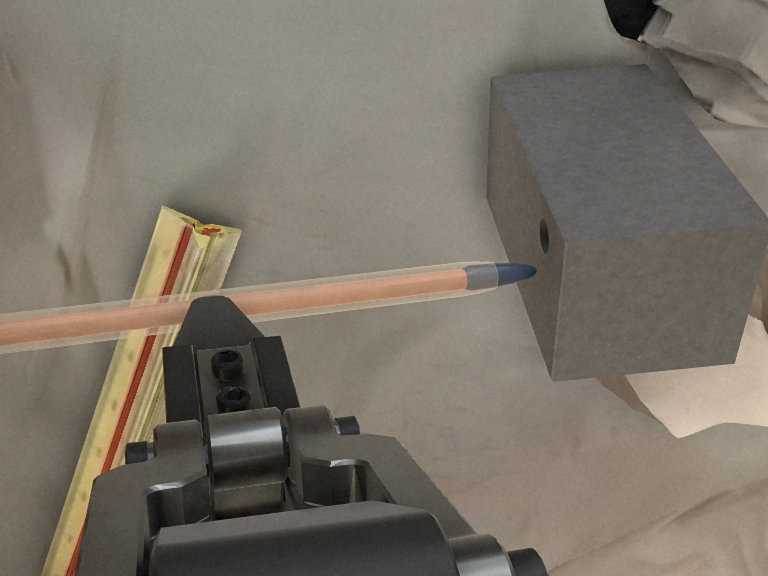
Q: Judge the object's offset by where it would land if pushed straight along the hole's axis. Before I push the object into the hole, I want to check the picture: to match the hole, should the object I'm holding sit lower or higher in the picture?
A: higher
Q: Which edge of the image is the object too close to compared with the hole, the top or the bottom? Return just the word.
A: bottom
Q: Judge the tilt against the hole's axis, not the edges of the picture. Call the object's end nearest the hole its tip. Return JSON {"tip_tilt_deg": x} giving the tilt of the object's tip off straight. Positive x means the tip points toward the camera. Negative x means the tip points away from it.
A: {"tip_tilt_deg": -14}
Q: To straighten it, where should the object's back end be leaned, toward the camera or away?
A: It should be leaned away from the camera.
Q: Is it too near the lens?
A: Yes
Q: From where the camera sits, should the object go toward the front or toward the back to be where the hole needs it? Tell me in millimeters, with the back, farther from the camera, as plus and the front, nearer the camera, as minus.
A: +3 mm
